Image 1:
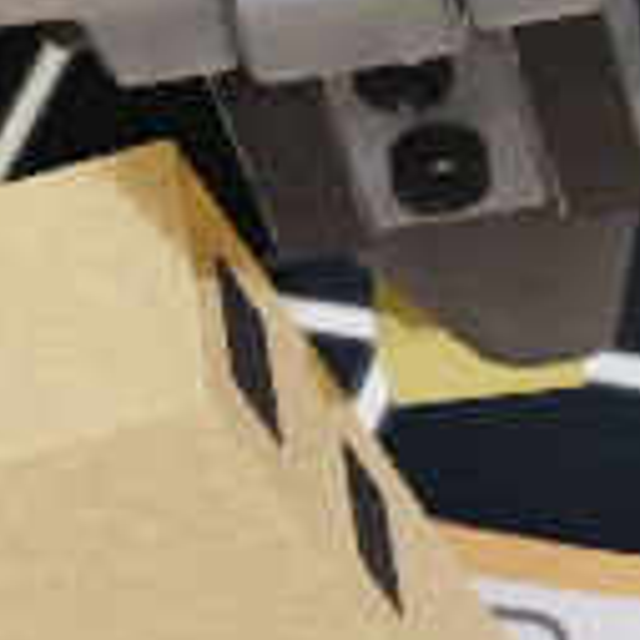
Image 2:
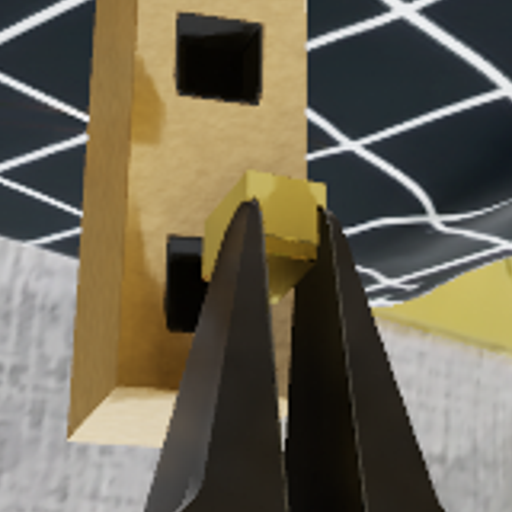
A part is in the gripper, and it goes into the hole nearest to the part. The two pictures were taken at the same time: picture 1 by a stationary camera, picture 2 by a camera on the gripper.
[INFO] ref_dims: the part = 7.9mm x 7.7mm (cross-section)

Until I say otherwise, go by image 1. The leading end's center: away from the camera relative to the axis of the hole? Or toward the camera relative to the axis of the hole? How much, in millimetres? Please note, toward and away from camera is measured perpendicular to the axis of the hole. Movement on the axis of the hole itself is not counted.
toward, 0.4 mm
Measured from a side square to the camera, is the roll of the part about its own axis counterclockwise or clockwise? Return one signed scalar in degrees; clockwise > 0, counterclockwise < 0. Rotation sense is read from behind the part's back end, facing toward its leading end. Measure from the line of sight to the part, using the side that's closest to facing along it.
32
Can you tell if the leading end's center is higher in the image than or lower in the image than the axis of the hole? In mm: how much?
lower, 0.4 mm
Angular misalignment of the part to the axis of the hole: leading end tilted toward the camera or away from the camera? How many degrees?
toward, 3°
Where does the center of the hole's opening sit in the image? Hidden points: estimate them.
(248, 349)
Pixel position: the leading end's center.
(380, 321)
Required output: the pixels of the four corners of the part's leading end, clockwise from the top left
(366, 235), (389, 301), (394, 406), (370, 341)
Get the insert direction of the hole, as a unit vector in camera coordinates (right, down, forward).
[-0.88, 0.27, 0.38]
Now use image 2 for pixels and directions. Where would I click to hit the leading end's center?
(240, 263)
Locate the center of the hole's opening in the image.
(213, 286)
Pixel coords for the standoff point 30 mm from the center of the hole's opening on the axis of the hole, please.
(303, 188)
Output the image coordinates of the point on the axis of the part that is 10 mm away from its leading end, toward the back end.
(280, 221)
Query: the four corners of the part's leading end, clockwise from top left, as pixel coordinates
(204, 220), (277, 233), (277, 307), (201, 295)
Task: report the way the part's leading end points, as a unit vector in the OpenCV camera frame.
[-0.40, 0.47, 0.79]
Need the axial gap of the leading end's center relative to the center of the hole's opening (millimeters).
8.5 mm
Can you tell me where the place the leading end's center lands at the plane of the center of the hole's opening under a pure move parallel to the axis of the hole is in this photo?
(218, 287)
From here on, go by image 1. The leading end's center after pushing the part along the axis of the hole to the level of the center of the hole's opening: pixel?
(249, 355)
